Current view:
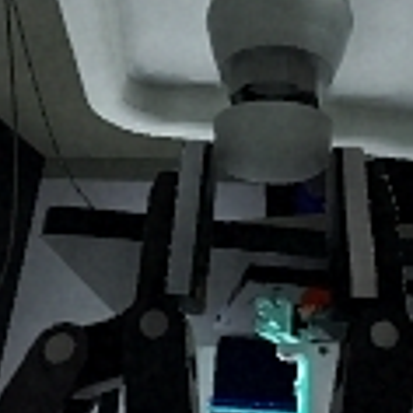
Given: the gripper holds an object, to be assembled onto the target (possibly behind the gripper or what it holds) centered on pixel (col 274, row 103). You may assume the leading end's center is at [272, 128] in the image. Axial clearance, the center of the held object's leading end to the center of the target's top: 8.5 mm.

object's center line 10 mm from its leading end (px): [271, 166]
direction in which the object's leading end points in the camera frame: [0.06, -0.92, 0.38]
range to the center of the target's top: 14.7 cm
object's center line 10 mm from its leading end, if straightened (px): [270, 166]
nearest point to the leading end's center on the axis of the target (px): [273, 133]
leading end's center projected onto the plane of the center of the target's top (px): [274, 97]

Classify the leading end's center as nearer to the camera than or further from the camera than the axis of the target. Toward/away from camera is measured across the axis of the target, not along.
nearer

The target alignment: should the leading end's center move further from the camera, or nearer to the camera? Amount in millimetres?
3.2 mm further

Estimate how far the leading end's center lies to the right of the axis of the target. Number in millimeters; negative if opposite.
-0.2

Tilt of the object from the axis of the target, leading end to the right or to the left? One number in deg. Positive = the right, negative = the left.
-1
